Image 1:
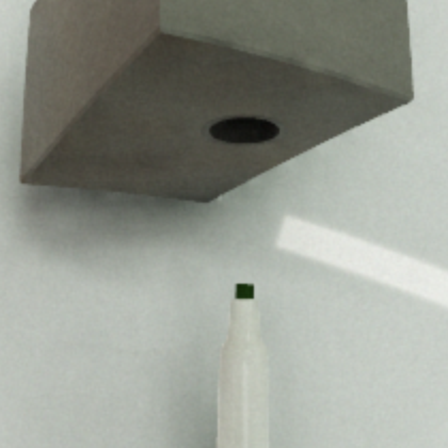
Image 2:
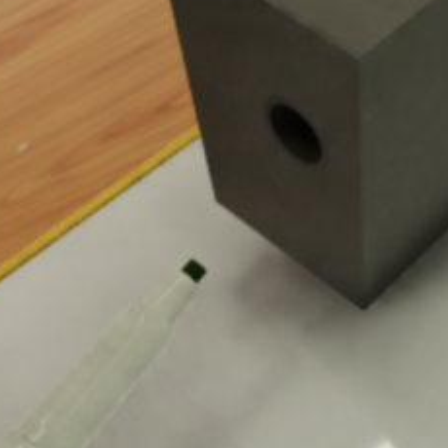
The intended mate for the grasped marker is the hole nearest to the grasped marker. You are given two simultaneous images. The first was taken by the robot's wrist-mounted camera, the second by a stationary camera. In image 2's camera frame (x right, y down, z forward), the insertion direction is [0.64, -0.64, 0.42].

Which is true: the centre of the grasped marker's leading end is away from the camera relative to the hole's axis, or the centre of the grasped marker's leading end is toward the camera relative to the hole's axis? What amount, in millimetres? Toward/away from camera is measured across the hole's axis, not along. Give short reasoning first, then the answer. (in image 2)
Image 2: leading end at [198, 265], hole at [295, 134]
Image 1: leading end at [244, 284], hole at [244, 131]
Let g be the gap along the axis, d the offset away from image 2's camera, and s the offset downward in image 2
s ≈ 5.6 mm
In image 2 it looks 22.7 mm out along the axis: 0.89 g + 0.45 d - 0.01 s = 22.7
In image 1 it looks -0.1 mm across the axis (right is positive): -0.89 d + 0.45 s = -0.1
Solving: g = 24.1 mm, d = 2.9 mm
Answer: away, 2.9 mm
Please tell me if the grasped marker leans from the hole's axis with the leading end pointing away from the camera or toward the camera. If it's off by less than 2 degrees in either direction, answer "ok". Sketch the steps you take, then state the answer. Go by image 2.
If it were straight, the grasped marker would be seen about 72° from end-on
It's seen about 79° from end-on
Its rear end leans 79 - 72 = 7° away from the camera, so its leading end points toward the camera
Answer: toward
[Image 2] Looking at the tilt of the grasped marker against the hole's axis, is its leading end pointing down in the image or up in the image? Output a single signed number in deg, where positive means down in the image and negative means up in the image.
-9
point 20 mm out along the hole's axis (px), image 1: [245, 250]
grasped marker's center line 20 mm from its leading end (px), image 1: [243, 407]
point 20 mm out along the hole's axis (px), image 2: [197, 213]
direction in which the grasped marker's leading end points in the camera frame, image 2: [0.57, -0.76, 0.29]
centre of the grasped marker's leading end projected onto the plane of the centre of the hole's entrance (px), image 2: [312, 168]
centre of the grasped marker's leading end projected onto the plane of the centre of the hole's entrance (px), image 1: [244, 145]
